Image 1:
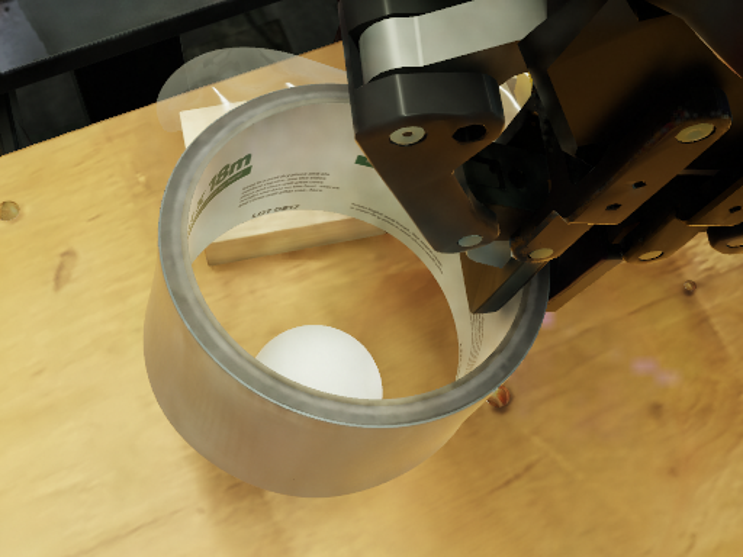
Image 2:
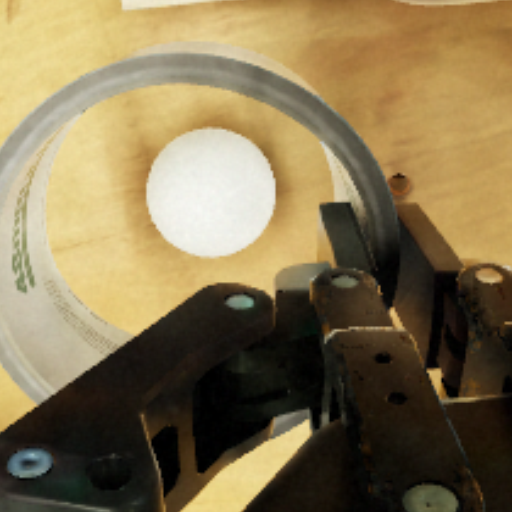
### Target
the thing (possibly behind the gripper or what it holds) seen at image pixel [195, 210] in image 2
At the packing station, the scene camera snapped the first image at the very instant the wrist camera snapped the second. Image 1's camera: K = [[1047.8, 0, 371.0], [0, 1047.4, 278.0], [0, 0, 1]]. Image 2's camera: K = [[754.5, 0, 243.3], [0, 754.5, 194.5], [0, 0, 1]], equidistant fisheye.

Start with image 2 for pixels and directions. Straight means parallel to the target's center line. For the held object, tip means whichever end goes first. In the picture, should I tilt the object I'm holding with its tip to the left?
No
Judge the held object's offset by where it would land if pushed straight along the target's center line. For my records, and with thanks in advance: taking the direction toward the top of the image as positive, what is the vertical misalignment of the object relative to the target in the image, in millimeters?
+4.5 mm
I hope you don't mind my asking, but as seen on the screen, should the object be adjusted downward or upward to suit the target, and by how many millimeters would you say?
Downward, 4.5 mm
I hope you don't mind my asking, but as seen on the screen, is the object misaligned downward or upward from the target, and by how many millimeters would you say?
Upward, 4.5 mm
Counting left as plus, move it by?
1.2 mm
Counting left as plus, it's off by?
-1.2 mm
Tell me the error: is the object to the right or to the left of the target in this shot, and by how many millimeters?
To the right, 1.2 millimeters
